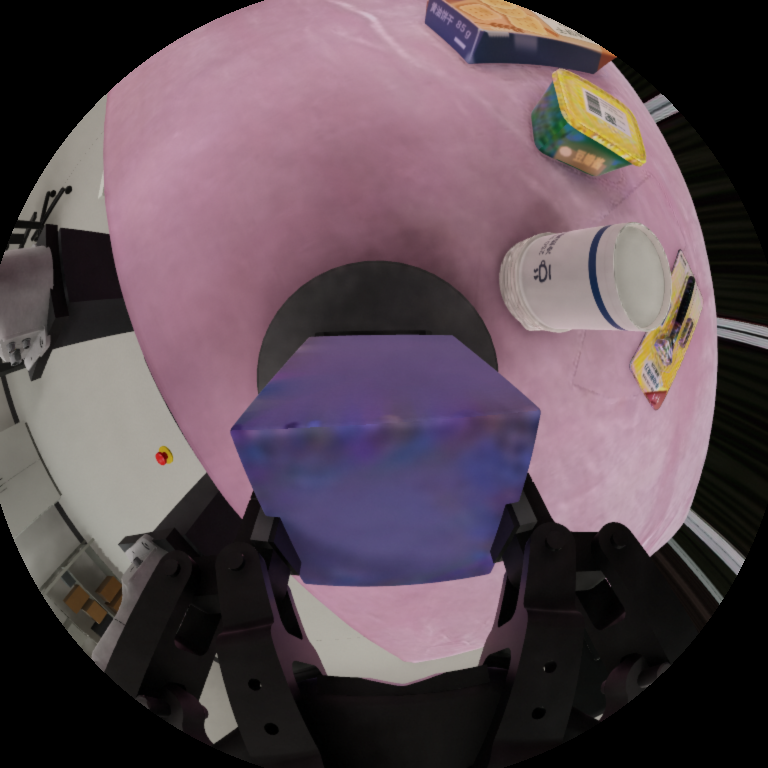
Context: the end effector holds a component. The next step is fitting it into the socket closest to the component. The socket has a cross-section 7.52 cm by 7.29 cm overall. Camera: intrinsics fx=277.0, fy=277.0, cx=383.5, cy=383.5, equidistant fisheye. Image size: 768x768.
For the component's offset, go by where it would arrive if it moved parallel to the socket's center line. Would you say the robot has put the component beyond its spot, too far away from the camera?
No
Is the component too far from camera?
No
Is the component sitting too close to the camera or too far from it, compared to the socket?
Too close
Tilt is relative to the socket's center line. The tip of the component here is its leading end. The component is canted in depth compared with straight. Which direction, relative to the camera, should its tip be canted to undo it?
Away from the camera
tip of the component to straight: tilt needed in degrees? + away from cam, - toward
+6°
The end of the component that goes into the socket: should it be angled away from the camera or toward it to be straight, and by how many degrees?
Away from the camera, 6°
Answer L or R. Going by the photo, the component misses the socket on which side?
R
